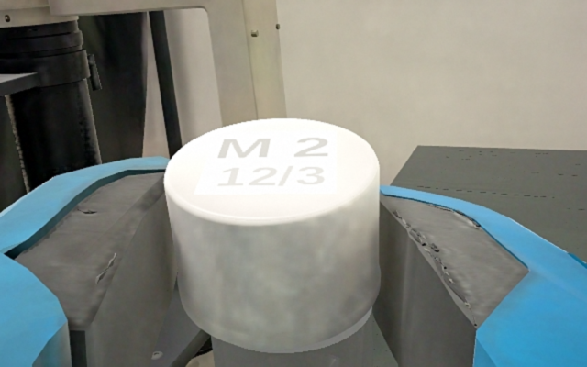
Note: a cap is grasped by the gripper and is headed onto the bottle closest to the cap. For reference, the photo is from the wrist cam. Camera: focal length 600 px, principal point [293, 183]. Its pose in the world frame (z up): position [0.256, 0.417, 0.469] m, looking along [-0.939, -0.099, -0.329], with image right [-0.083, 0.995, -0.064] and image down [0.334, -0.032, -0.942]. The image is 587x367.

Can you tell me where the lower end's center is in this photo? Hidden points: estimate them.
[280, 275]
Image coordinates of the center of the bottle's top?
[290, 304]
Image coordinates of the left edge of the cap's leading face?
[179, 283]
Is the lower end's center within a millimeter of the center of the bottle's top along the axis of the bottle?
No
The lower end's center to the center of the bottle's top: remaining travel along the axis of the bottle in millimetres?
8.2 mm
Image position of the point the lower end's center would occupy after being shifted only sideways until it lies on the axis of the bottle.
[287, 270]
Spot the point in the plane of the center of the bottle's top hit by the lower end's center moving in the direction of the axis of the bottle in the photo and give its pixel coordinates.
[282, 309]
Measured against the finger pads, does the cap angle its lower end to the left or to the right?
Right
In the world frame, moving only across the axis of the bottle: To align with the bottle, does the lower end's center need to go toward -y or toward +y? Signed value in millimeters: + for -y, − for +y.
-1.4
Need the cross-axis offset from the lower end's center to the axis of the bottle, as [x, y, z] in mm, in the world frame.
[-2.1, 1.4, 0.0]
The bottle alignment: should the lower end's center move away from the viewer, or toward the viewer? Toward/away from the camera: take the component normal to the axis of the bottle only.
Away
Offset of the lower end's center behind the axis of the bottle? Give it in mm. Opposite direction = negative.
-1.9
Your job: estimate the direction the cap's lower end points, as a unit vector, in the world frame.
[-0.19, -0.03, -0.98]
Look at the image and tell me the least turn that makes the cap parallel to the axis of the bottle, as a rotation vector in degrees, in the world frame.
[2, -11, 0]
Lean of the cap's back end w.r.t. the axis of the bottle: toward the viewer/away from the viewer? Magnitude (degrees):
11.1° toward
